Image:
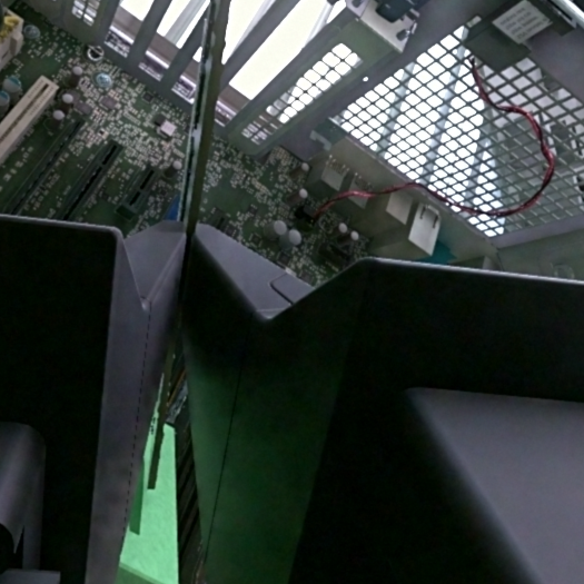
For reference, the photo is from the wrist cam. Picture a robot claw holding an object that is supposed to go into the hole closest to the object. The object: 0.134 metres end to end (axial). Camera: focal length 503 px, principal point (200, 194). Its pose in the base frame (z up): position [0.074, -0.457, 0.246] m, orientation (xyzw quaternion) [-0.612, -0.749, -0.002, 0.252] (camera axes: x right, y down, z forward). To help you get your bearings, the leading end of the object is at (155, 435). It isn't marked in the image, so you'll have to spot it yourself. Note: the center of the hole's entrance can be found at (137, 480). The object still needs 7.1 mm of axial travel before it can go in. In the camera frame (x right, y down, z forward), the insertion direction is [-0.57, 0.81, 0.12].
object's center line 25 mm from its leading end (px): (165, 370)
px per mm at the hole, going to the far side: 2.5
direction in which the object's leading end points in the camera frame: [-0.14, 0.89, 0.44]
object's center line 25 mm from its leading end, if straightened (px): (206, 366)
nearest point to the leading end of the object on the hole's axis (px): (152, 460)
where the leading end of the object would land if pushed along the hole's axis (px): (141, 455)
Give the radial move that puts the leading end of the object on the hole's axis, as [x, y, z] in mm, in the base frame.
[5.1, -2.6, 8.1]
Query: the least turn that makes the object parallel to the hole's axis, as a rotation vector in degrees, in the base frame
[-20, -10, -22]
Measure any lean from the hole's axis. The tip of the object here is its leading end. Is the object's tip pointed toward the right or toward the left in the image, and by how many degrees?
Toward the right, 18°
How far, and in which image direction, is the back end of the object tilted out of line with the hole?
18° to the left
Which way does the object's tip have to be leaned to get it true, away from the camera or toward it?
Toward
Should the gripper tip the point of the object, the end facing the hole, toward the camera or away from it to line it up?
Toward the camera
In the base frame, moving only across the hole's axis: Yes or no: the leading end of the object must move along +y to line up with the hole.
no
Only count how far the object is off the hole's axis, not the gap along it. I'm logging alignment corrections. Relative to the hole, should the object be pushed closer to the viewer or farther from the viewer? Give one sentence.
It should be pushed closer to the viewer.
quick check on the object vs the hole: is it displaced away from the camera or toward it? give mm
away from the camera, 9.4 mm
